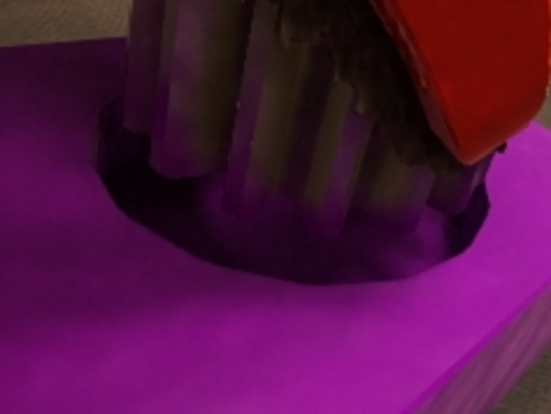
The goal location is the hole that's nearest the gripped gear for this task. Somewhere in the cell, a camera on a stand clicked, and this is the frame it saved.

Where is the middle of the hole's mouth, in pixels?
[314, 152]

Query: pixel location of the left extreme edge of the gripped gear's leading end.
[132, 82]

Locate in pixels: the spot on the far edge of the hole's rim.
[333, 74]

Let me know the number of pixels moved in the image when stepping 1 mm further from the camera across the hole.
4.3

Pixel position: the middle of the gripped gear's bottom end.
[322, 127]

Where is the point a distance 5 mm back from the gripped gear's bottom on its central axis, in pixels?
[330, 92]

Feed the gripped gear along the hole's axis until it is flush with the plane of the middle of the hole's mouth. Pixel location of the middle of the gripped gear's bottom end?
[318, 143]

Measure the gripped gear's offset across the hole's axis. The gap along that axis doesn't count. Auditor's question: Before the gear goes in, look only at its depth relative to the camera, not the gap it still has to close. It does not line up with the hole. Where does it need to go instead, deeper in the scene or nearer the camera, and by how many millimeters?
Nearer the camera, 2.2 mm

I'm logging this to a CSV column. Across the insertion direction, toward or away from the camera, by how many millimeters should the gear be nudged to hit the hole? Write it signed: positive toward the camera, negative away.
2.2
